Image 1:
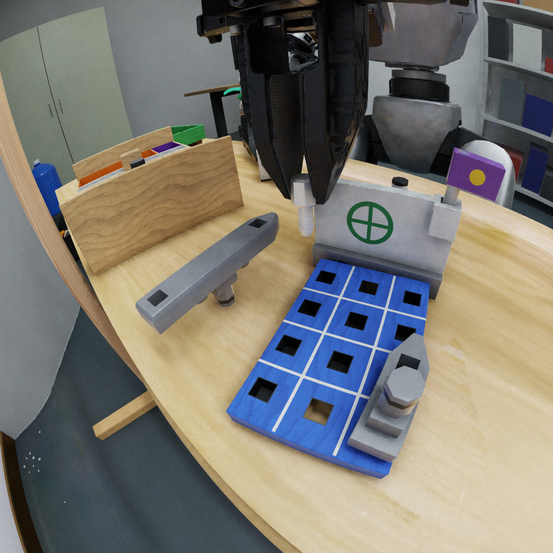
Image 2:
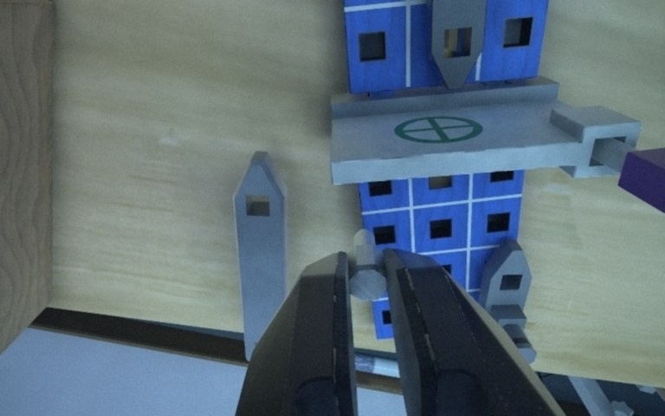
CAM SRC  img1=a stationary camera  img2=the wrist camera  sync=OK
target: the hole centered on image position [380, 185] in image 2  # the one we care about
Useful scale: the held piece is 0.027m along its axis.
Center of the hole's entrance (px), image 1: (326, 277)
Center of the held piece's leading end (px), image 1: (306, 234)
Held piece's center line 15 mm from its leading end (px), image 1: (305, 203)
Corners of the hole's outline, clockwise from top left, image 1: (321, 270), (336, 274), (331, 284), (316, 280)
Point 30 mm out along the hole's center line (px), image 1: (326, 225)
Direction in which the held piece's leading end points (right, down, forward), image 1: [0.08, 0.80, 0.59]
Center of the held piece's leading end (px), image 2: (363, 234)
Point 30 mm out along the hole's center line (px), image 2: (389, 228)
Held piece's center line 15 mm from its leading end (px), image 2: (365, 259)
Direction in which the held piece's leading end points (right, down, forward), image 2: [0.04, -0.41, 0.91]
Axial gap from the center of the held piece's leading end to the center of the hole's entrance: 26 mm
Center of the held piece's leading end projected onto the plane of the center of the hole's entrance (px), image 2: (359, 197)
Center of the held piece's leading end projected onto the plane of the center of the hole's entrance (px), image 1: (308, 278)
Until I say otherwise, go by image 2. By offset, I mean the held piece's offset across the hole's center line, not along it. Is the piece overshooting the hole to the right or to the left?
left
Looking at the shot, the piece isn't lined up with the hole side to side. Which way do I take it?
Right
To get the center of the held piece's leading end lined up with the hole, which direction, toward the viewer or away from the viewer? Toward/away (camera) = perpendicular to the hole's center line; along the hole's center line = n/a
Toward
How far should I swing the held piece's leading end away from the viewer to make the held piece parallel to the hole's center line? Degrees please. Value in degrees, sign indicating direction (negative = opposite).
-5
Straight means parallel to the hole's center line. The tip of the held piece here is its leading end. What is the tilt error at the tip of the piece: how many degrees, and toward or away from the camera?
5° away from the camera
